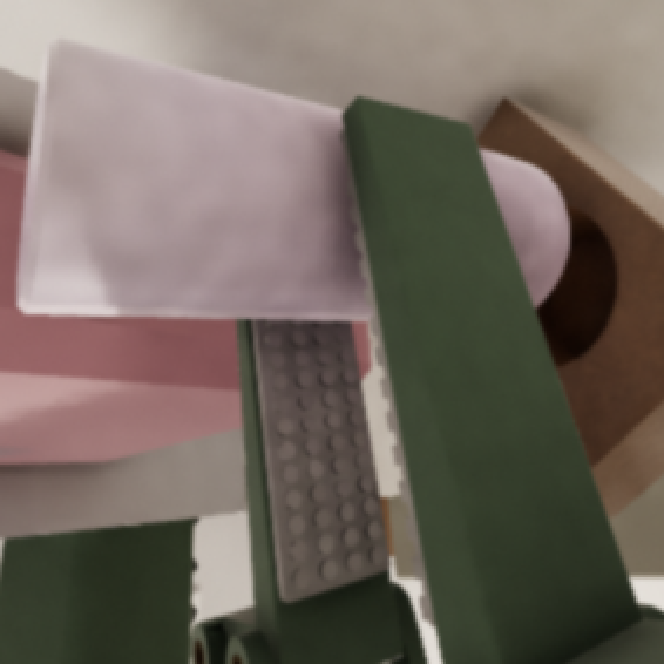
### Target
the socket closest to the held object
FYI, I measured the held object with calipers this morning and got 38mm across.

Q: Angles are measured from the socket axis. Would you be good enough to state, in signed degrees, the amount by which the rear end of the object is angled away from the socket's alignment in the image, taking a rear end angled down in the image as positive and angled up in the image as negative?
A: +5°
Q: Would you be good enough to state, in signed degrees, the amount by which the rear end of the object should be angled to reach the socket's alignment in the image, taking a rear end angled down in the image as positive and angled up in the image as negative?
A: -5°
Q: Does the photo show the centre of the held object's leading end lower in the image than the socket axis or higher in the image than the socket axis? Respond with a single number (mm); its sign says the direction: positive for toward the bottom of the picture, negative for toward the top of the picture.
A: -8.3
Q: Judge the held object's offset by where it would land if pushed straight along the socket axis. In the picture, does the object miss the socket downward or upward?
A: It misses upward in the picture.
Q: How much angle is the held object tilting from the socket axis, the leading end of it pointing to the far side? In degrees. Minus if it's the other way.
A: -1
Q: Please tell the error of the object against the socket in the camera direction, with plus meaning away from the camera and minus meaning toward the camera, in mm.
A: +3.4 mm
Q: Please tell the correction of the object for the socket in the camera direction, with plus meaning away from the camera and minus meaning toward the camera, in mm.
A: -3.4 mm
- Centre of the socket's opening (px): (540, 284)
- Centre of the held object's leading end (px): (511, 241)
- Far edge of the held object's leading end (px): (462, 231)
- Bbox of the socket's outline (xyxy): [479, 204, 616, 368]
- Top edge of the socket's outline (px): (559, 203)
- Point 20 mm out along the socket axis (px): (481, 272)
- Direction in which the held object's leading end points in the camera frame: [0.83, 0.09, 0.55]
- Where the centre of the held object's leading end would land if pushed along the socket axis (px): (537, 247)
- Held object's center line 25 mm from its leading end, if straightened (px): (431, 220)
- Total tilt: 5°
